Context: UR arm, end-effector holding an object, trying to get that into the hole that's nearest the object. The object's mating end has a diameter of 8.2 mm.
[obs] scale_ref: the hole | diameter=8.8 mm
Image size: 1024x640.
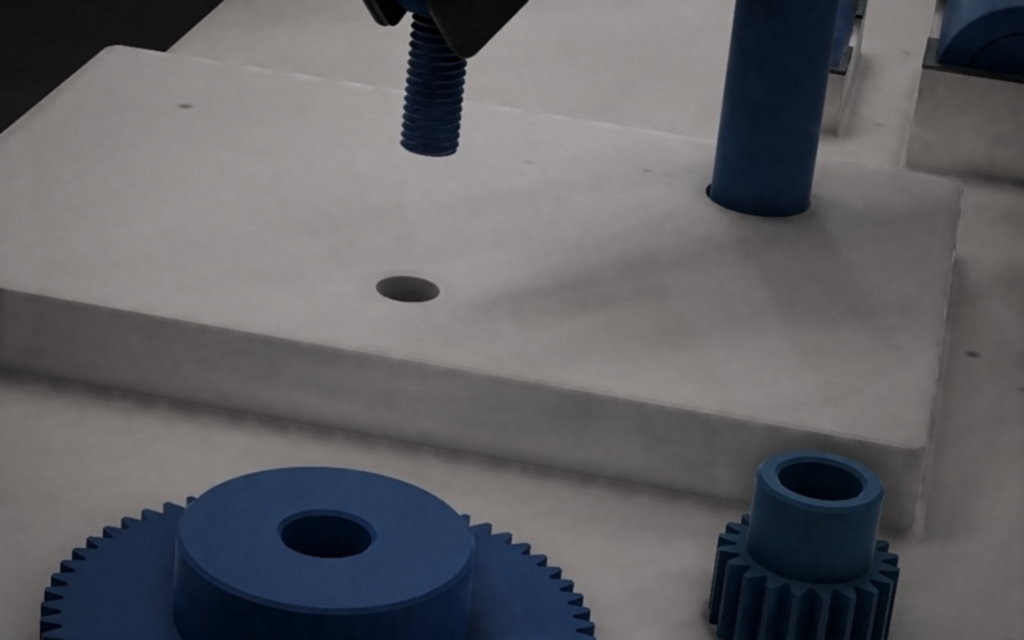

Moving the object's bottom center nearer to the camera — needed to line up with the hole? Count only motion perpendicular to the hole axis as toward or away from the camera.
No
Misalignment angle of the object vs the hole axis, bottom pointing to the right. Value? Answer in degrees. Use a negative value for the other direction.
-0.6
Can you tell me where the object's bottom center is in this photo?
x=428, y=148
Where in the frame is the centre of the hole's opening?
x=407, y=288
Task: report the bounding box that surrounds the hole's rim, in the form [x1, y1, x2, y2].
[376, 275, 439, 301]
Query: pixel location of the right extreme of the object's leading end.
x=458, y=150
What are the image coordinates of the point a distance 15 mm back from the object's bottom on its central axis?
x=438, y=44
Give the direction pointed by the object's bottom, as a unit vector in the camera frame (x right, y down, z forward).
[-0.10, 0.91, 0.41]
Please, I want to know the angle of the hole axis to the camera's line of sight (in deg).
66.3 degrees
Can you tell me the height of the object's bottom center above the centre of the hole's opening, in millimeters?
23.1 mm
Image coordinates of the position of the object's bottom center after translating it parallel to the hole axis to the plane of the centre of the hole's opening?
x=415, y=300
